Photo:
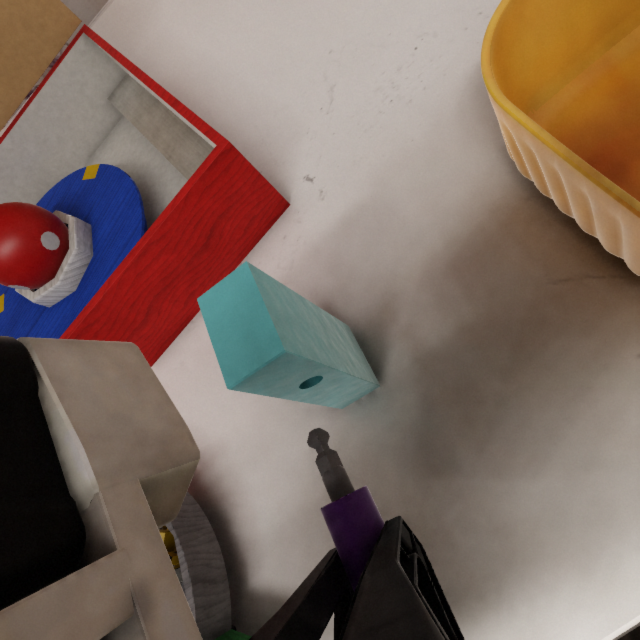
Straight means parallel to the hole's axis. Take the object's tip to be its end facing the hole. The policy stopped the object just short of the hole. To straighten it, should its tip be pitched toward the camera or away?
Its tip should be pitched away from the camera.

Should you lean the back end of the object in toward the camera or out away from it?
toward

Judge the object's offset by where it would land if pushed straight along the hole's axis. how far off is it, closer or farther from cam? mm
closer, 8 mm

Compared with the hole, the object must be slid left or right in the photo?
Right
